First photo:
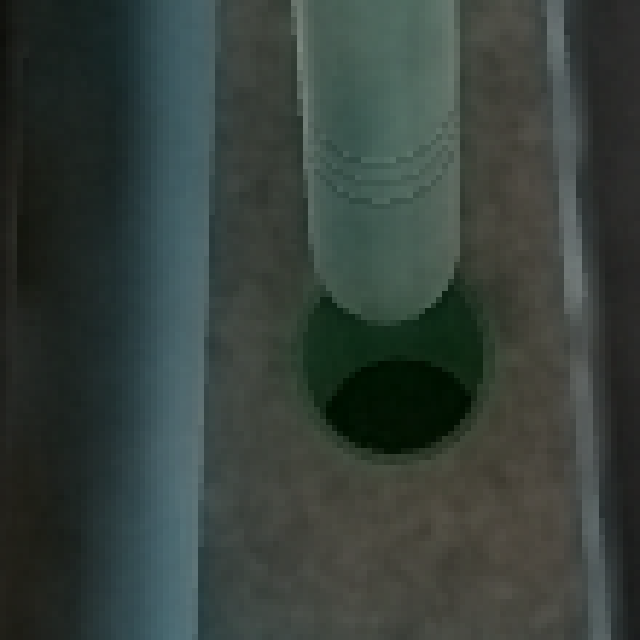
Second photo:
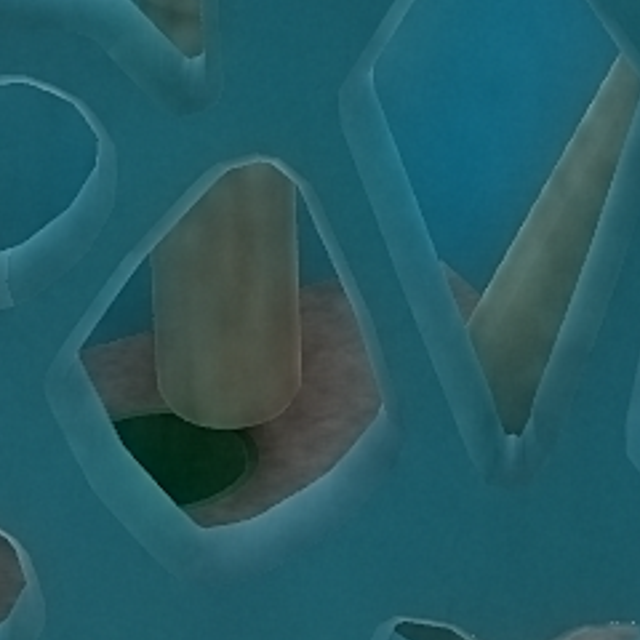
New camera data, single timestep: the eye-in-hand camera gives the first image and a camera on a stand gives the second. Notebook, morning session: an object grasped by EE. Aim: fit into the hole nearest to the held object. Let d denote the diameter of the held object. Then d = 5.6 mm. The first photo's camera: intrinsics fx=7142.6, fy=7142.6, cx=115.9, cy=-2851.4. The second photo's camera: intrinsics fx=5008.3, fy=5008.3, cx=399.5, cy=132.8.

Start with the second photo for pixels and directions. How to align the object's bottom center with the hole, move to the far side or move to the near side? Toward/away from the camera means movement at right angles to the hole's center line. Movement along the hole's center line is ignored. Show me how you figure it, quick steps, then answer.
The second photo: bottom at [230, 402], hole at [158, 460]
The first photo: bottom at [385, 252], hole at [393, 356]
Let g be the gap along the axis, d the offset away from the second photo's camera, and s the offset to the right in the second photo
s ≈ 2.9 mm
In the second photo it looks 2.1 mm out along the axis: 0.85 g + 0.53 d = 2.1
In the first photo it looks 0.1 mm across the axis (right is positive): -0.83 d + 0.56 s = 0.1
Solving: g = 1.3 mm, d = 1.8 mm
Final answer: Near side

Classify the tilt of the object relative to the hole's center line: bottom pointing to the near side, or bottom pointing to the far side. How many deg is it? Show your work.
Bottom at [230, 402]
10 mm back along its center line: [220, 179]
If it were straight, that would be at [218, 177]
The difference has a component of 1.8 px to the near side
At about 12.59 px/mm, that's 1.8 / 12.59 = 0.1 mm
Its rear end leans asin(0.1 / 10) = 1° that way, so its bottom points to the far side
Final answer: Far side, 1°

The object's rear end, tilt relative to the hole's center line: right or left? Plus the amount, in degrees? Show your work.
Bottom at [230, 402]
10 mm back along its center line: [220, 179]
If it were straight, that would be at [218, 177]
The difference has a component of 2.1 px right
At about 26.29 px/mm, that's 2.1 / 26.29 = 0.1 mm
Its rear end leans asin(0.1 / 10) = 1° that way, so its bottom points left
Final answer: Right, 1°

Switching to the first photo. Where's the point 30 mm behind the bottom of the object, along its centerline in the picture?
[376, 31]

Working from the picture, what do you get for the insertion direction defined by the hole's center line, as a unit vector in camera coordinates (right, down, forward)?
[0.06, 0.60, 0.79]

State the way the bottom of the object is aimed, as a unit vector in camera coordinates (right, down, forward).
[0.04, 0.60, 0.80]

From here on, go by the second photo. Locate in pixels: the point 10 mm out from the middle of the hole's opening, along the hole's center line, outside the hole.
[144, 235]

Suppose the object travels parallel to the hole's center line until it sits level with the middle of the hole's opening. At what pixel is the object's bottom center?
[232, 430]

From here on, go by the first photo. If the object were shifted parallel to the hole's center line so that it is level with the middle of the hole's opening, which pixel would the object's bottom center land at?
[386, 261]
